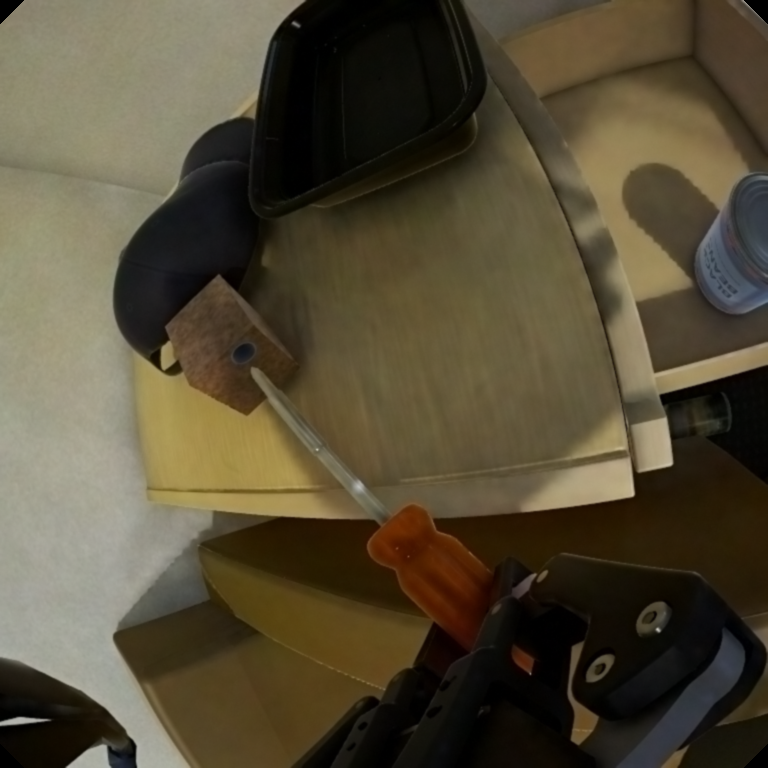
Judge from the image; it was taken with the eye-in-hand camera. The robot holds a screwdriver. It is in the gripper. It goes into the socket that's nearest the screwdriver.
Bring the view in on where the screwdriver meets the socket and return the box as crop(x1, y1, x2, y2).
crop(190, 310, 290, 410)
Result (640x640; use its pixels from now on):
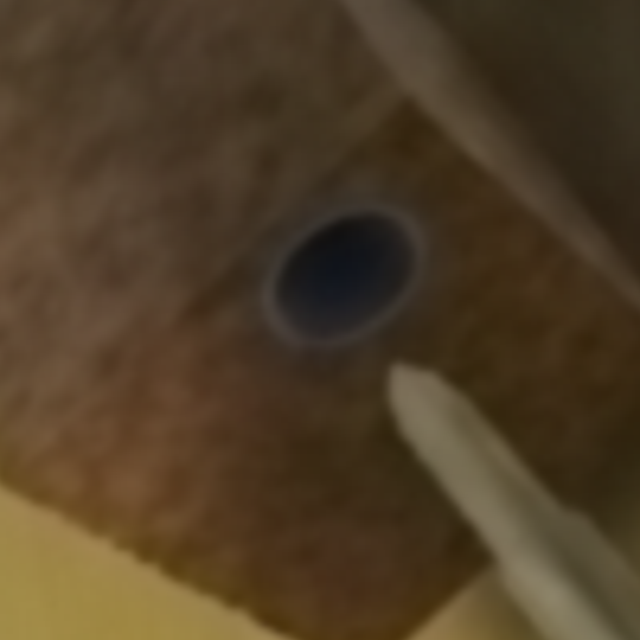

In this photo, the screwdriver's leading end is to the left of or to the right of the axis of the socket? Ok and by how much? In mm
0.5 mm left

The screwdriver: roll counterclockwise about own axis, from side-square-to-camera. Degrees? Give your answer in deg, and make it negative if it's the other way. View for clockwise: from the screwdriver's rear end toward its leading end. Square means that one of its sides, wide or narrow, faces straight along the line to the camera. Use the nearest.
+24

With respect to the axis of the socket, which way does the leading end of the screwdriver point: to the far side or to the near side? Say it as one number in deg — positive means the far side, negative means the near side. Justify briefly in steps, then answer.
If it were straight, the screwdriver would be seen about 50° from end-on
It's seen about 52° from end-on
Its rear end leans 52 - 50 = 2° to the far side, so its leading end points to the near side
Answer: -2

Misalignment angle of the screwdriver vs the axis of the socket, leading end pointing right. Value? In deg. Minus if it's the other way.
-5

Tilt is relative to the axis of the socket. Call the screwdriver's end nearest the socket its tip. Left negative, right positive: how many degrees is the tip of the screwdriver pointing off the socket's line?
-5°

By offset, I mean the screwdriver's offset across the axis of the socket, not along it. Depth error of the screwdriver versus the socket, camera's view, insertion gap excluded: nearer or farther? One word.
nearer

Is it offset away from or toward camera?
Toward
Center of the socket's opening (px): [345, 277]
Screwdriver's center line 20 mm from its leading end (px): [531, 534]
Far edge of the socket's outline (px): [373, 321]
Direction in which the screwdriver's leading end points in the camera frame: [-0.68, -0.63, 0.37]
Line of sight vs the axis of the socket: 48°

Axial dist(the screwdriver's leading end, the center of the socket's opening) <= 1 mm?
No
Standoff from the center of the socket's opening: 15.9 mm
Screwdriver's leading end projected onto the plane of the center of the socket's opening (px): [317, 244]
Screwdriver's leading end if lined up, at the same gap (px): [424, 400]
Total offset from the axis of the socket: 5.3 mm
